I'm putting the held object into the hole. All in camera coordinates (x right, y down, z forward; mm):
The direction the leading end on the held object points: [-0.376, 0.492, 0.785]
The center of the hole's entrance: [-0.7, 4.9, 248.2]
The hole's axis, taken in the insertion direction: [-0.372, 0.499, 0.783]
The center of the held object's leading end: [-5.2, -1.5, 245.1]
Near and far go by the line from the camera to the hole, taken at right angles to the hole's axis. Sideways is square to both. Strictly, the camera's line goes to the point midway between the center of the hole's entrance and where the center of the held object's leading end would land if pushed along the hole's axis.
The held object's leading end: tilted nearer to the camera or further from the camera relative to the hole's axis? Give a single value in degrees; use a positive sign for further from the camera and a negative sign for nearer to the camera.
0
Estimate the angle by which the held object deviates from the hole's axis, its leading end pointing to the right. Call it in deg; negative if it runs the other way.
0
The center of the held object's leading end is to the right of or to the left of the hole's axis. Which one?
Left
